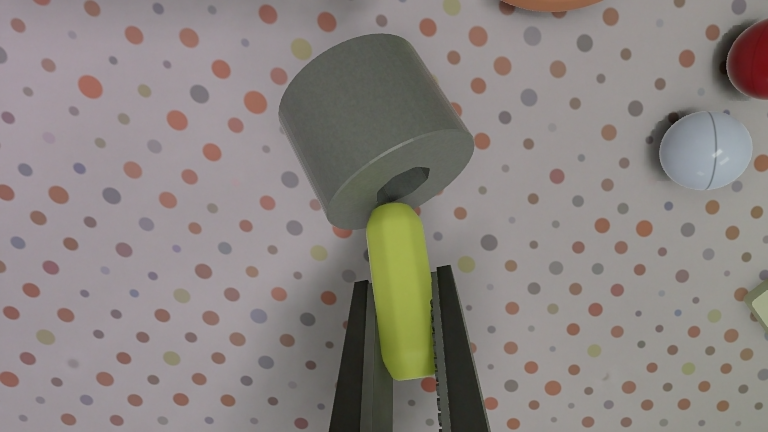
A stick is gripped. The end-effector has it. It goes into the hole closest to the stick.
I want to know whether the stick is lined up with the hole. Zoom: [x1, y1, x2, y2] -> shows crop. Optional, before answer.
[320, 100, 640, 420]
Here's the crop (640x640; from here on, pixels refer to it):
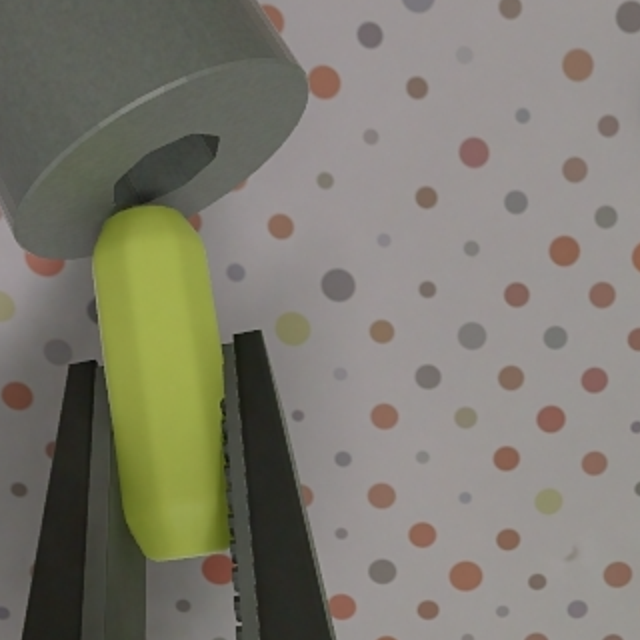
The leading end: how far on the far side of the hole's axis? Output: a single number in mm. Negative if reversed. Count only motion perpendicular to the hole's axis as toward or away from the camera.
+5.3
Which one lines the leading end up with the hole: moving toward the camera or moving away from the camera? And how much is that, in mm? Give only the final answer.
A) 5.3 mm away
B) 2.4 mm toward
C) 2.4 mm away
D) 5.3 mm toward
D
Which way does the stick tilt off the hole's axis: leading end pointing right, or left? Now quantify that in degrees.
right, 19.5°
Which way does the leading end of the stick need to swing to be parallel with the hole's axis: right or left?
left
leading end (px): x=142, y=217
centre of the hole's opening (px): x=166, y=170
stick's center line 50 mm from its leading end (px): x=186, y=531
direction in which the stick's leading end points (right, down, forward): [-0.13, -0.93, 0.34]
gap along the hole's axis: 2.9 mm
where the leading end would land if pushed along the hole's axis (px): x=133, y=202
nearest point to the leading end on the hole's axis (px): x=175, y=185
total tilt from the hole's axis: 19.6°
